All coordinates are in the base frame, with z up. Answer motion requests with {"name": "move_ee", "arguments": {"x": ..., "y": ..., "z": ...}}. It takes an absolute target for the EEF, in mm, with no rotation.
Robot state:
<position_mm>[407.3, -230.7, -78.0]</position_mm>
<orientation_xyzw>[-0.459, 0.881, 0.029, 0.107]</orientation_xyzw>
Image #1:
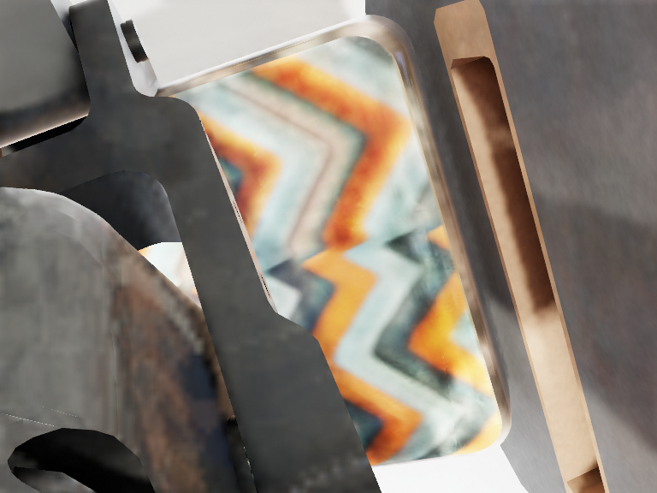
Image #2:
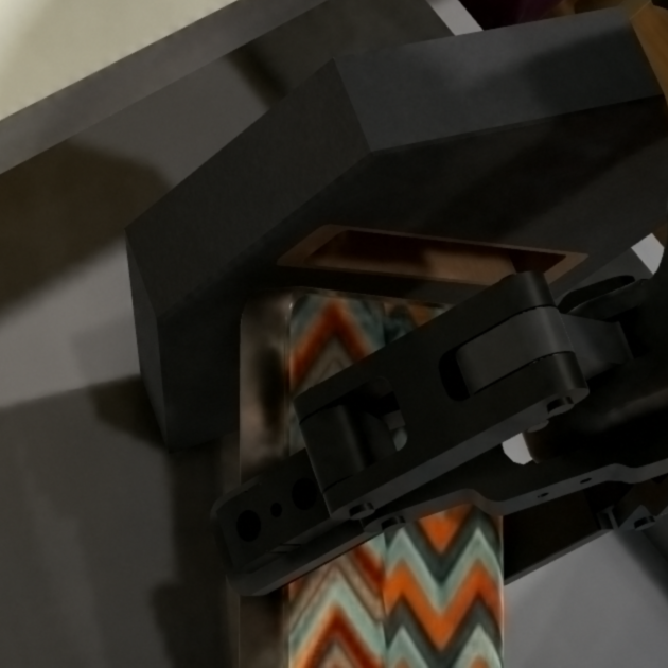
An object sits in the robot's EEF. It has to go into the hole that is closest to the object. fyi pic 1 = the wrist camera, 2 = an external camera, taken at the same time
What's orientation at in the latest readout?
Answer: [-0.459, 0.881, 0.029, 0.107]

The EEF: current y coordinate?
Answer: -230.7
